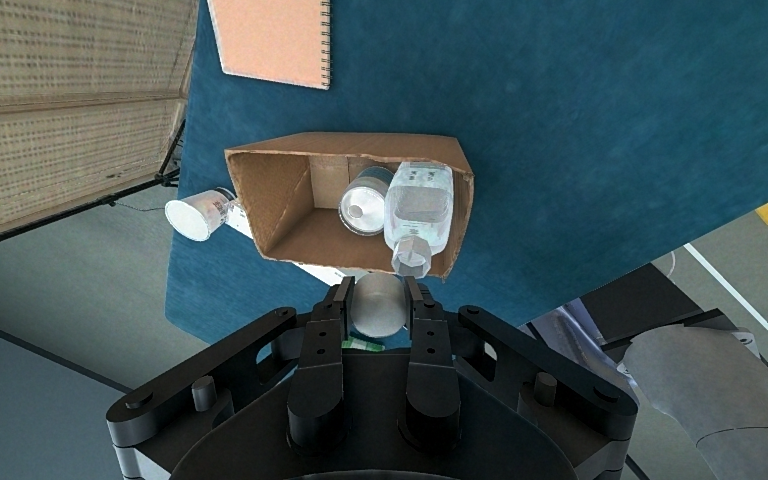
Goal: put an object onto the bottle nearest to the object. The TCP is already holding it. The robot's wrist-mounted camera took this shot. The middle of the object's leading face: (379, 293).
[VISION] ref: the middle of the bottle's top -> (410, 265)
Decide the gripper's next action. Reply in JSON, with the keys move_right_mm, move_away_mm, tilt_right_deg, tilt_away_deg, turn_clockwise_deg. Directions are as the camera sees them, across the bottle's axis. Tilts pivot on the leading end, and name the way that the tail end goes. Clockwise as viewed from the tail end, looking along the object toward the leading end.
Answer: {"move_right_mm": 15.3, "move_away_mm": -9.0, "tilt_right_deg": -11, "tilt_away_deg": 10, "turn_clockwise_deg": 0}
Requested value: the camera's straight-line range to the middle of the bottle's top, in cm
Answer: 16.6 cm
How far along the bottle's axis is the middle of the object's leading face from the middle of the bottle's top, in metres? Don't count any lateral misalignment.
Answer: 0.023 m
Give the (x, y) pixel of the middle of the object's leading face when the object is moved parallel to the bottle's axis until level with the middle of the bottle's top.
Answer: (386, 269)
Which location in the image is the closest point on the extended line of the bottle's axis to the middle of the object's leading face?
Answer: (405, 290)
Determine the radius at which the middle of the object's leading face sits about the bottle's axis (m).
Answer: 0.018
